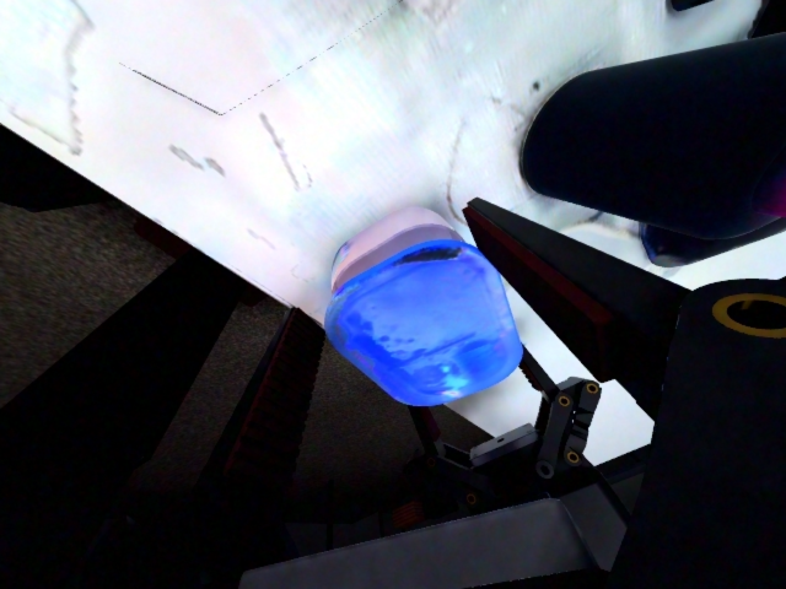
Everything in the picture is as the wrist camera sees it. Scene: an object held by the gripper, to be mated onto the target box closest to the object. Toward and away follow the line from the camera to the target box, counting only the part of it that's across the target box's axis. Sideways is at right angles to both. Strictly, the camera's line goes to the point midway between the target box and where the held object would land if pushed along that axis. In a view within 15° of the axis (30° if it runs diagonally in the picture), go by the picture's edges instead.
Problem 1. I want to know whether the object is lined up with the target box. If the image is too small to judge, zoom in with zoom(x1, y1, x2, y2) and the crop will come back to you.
zoom(230, 110, 580, 460)
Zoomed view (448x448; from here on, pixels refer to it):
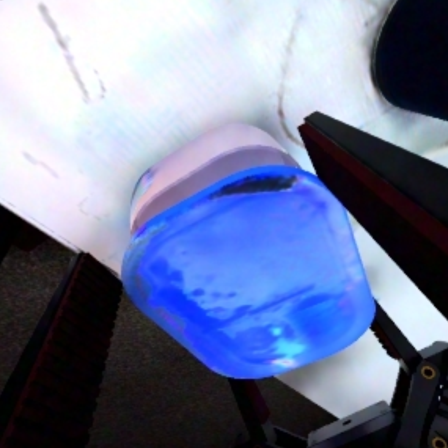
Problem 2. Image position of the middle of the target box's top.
(247, 264)
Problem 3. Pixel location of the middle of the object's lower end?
(260, 297)
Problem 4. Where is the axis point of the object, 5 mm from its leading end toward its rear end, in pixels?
(262, 305)
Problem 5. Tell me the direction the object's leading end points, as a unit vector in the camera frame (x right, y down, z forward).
[-0.10, -0.61, 0.79]
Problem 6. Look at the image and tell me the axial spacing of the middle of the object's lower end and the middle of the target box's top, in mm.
24.7 mm
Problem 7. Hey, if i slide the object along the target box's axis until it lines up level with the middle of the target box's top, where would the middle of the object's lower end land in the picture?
(246, 264)
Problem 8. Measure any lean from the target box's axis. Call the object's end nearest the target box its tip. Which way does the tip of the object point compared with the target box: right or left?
Right
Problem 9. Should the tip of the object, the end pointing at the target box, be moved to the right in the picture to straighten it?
No
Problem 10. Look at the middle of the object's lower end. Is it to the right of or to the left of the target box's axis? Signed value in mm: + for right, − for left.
-0.8
